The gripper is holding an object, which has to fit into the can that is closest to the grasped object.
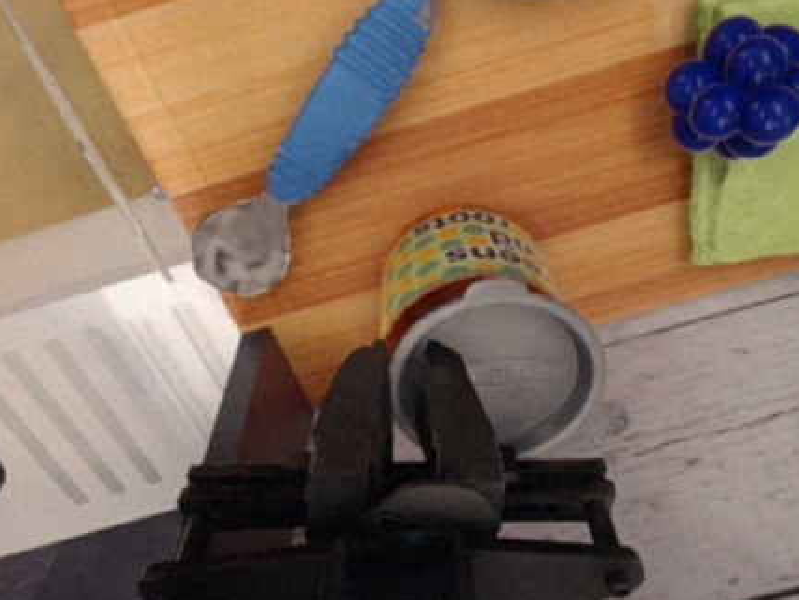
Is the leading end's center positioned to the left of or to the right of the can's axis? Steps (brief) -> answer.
Leading end at (494, 372), can at (479, 359)
Gap along the axis ≈ 9.0 mm
Pushed straight in, it lands at (490, 353)
Its miss has a component of 11.1 px to the right
Scale that way ≈ 3.14 px/mm
Offset = 11.1 / 3.14 = 3.5 mm
Answer: Right
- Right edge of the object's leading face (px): (580, 355)
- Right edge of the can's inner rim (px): (574, 340)
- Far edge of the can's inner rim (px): (494, 428)
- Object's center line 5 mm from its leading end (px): (496, 383)
